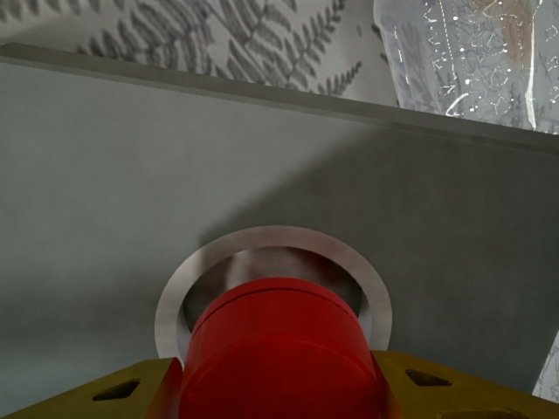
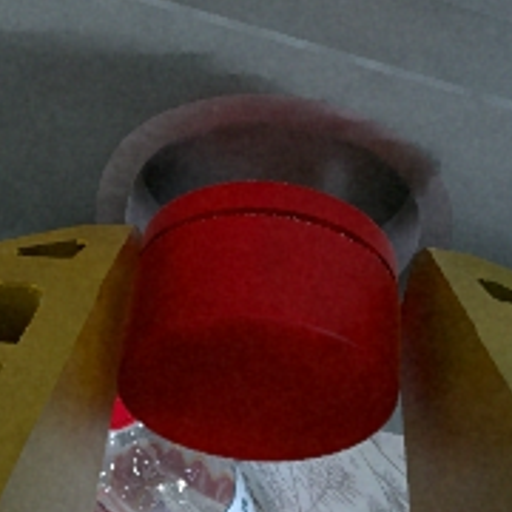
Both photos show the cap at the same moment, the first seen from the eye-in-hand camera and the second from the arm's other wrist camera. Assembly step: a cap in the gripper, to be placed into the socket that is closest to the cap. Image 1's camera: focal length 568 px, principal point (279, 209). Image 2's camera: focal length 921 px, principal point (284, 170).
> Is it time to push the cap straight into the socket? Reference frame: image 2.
Yes. It's lined up and straight, so push it straight in.
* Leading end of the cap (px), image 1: (277, 354)
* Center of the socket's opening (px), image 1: (275, 334)
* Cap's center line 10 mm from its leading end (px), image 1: (280, 394)
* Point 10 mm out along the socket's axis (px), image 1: (277, 370)
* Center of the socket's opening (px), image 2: (270, 229)
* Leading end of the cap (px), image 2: (265, 267)
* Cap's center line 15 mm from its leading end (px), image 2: (255, 384)
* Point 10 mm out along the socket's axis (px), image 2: (264, 298)
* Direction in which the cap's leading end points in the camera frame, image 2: [0.06, -0.73, 0.68]
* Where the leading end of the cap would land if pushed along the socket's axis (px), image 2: (269, 229)
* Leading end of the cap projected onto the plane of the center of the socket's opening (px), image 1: (276, 334)
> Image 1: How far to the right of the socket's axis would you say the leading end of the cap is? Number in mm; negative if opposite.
0
